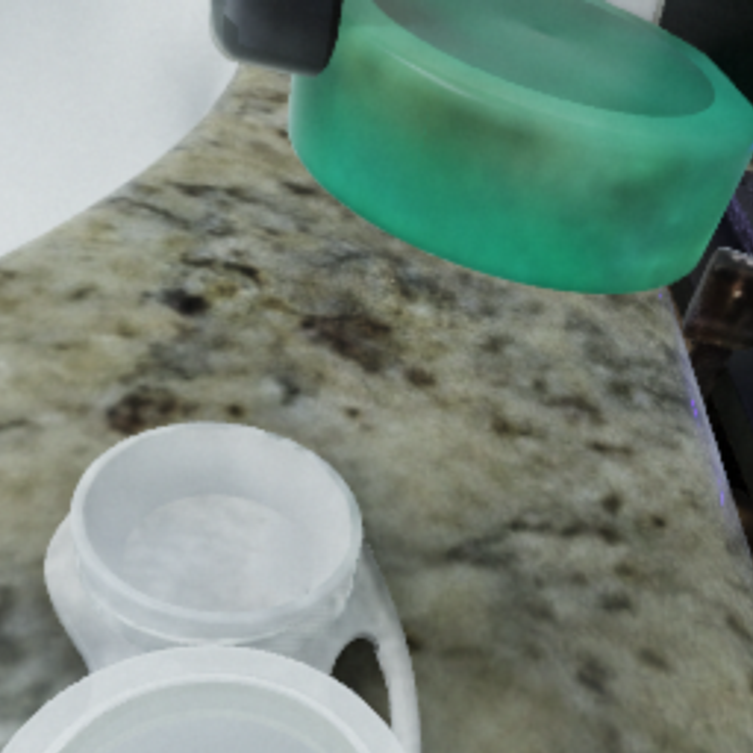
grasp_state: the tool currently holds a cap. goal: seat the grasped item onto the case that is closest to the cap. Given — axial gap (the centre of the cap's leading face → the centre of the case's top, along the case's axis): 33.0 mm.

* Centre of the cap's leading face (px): (502, 177)
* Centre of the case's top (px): (223, 511)
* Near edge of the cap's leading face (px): (510, 284)
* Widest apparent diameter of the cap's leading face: 434 px
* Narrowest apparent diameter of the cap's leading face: 171 px
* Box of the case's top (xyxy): [70, 420, 363, 621]
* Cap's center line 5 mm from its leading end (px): (524, 101)
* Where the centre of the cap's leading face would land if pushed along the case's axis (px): (412, 509)
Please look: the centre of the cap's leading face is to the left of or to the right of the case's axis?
Right
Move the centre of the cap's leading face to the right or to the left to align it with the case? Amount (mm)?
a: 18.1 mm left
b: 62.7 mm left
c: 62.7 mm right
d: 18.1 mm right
a
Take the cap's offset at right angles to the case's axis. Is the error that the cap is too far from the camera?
Yes
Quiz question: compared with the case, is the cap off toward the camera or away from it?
Away from it
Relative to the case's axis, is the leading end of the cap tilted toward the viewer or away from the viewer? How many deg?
Toward, 1°
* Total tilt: 2°
